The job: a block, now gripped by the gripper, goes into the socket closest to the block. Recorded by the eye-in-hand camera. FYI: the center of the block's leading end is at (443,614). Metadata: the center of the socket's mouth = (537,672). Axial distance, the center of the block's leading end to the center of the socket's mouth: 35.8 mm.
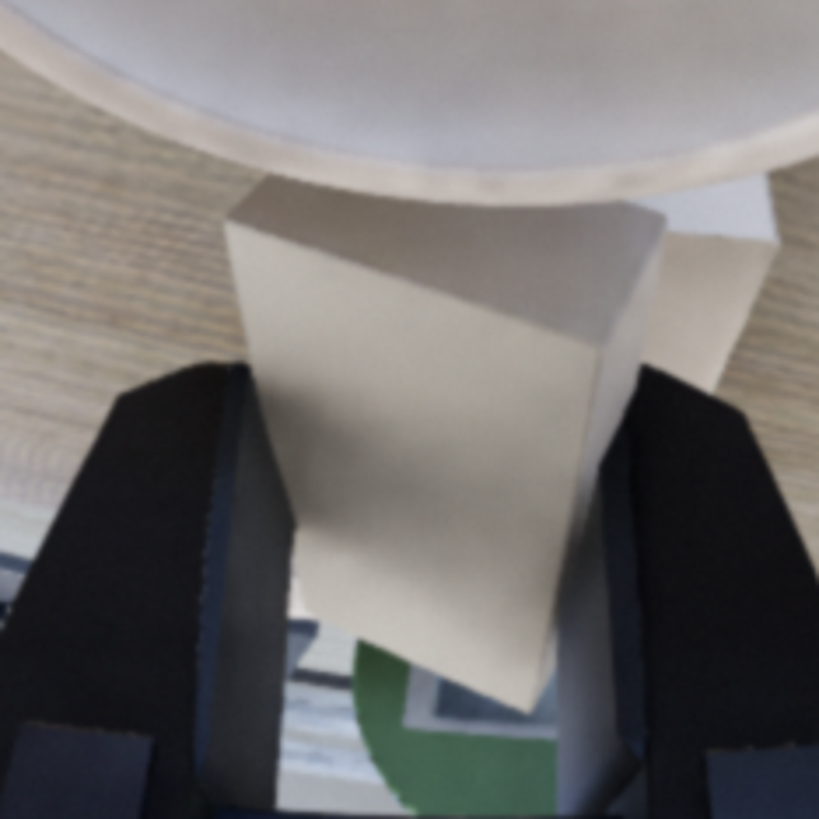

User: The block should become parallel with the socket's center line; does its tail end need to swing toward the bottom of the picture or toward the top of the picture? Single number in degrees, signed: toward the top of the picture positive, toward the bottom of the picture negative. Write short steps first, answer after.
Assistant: Leading end at (443,614)
50 mm back along its center line: (443,312)
If it were straight, that would be at (433,421)
The difference has a component of 114.7 px toward the top of the picture
At about 11.43 px/mm, that's 114.7 / 11.43 = 10.0 mm
Its tail end leans asin(10.0 / 50) = 12° that way, so its leading end points toward the bottom of the picture
Final answer: -12
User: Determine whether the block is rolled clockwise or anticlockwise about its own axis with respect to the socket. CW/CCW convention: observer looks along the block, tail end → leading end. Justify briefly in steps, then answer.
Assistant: Across its leading end, its midline runs from (336,565) to (558,662)
Matched to the socket, that would run from (320,602) to (568,622)
So it's rolled about 21° clockwise
Final answer: clockwise
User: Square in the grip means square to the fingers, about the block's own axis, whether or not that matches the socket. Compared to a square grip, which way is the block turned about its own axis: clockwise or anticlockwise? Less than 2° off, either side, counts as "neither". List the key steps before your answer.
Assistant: Across its leading end, its midline runs from (336,565) to (558,662)
Square in the fingers, that would run from (319,611) to (568,613)
So it's rolled about 26° clockwise
Final answer: clockwise
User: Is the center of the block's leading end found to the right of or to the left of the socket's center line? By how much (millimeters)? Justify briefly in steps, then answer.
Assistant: Leading end at (443,614), socket at (537,672)
Gap along the axis ≈ 35.8 mm
Pushed straight in, it lands at (447,678)
Its miss has a component of 90.5 px to the left
Scale that way ≈ 6.63 px/mm
Offset = 90.5 / 6.63 = 13.7 mm
Final answer: left, 13.7 mm
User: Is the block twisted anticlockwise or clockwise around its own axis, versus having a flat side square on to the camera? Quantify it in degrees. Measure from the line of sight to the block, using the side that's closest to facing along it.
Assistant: clockwise, 27°
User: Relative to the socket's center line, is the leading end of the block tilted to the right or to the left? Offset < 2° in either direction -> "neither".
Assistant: neither
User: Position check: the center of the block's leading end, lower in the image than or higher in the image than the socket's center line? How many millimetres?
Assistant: lower, 0.3 mm
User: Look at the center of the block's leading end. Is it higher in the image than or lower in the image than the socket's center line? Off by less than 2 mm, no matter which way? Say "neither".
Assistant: neither
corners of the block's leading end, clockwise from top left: (365,521), (583,611), (531,716), (304,612)
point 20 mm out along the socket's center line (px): (548,639)
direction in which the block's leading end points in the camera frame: [0.06, 0.71, 0.70]
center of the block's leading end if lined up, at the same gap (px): (559,606)
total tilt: 12°
